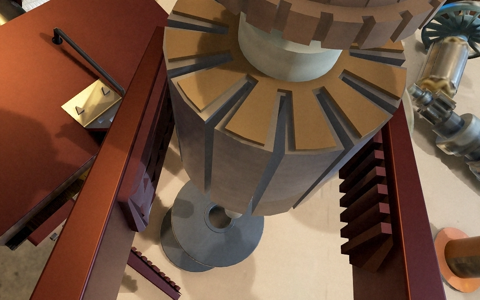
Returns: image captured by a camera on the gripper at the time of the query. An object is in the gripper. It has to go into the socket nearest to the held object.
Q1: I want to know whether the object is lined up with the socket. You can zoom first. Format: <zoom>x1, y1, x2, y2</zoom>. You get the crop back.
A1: <zoom>190, 160, 290, 260</zoom>
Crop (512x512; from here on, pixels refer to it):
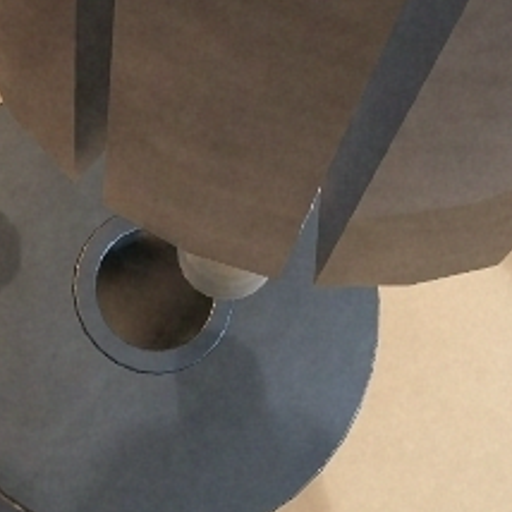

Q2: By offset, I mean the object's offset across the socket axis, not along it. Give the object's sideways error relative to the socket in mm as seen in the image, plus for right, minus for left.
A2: +1.5 mm

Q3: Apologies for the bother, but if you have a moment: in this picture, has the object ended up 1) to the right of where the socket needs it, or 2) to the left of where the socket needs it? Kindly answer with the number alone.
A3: 1

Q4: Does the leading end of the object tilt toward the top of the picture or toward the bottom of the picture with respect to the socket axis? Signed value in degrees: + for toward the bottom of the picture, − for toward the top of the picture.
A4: 2

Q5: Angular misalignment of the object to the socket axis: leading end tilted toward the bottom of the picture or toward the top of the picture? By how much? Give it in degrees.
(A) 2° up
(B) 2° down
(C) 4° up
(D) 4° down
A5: B

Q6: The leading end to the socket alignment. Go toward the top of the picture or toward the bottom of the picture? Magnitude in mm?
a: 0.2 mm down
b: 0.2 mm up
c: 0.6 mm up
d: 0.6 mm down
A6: c

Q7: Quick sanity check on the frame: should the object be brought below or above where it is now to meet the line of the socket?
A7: Above

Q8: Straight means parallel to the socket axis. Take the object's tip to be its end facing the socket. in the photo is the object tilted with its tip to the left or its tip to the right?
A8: right

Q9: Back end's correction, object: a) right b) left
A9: a

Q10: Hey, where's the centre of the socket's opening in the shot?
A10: [155, 288]

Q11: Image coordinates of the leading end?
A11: [225, 253]

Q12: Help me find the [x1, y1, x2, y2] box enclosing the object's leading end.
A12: [177, 206, 274, 302]

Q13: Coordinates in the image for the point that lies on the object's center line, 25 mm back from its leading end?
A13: [249, 180]

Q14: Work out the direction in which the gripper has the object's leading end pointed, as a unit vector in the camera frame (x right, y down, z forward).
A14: [-0.10, 0.42, 0.90]

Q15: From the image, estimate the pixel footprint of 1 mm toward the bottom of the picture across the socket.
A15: 8.8

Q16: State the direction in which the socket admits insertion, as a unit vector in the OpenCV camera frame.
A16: [-0.32, 0.37, 0.87]

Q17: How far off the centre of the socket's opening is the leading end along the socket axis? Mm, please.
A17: 21.9 mm

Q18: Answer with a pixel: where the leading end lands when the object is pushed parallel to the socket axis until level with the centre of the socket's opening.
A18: [167, 294]
